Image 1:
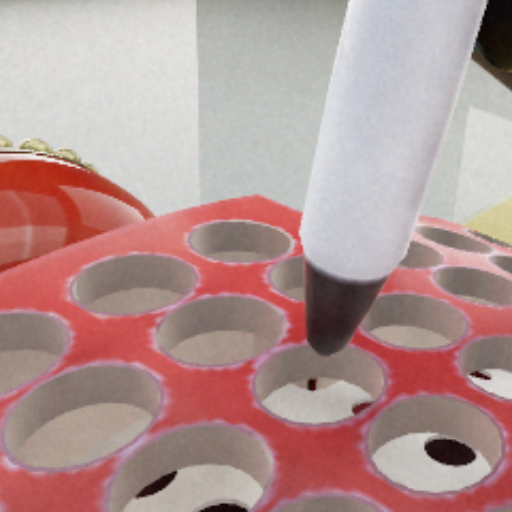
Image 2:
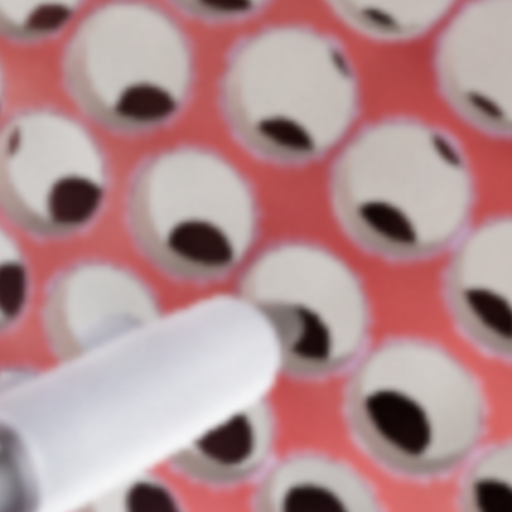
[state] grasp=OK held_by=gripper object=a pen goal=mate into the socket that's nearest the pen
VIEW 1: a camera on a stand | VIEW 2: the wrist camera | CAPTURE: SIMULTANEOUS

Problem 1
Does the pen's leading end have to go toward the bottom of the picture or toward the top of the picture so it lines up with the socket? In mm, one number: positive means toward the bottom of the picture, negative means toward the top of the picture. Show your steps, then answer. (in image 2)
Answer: Leading end at (288,319), socket at (300,308)
Gap along the axis ≈ 4.4 mm
Pushed straight in, it lands at (300,306)
Its miss has a component of 2.1 px toward the top of the picture
Scale that way ≈ 9.76 px/mm
Offset = 2.1 / 9.76 = 0.2 mm
=> 0.2

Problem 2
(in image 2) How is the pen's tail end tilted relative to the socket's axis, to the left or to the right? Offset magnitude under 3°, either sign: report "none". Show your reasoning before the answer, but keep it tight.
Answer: Leading end at (288,319)
50 mm back along its center line: (31,454)
If it were straight, that would be at (117,495)
The difference has a component of 89.5 px to the left
At about 11.75 px/mm, that's 89.5 / 11.75 = 7.6 mm
Its tail end leans asin(7.6 / 50) = 9° that way, so its leading end points to the right
=> Left

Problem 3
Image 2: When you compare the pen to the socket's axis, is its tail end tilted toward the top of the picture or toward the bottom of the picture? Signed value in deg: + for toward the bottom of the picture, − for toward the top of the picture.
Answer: -2
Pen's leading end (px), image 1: (324,349)
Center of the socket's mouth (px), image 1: (322,382)
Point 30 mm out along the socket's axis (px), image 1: (340,112)
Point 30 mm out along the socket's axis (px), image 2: (210,402)
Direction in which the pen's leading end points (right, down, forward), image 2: [0.52, 0.01, 0.85]
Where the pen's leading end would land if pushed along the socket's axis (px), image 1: (322,383)
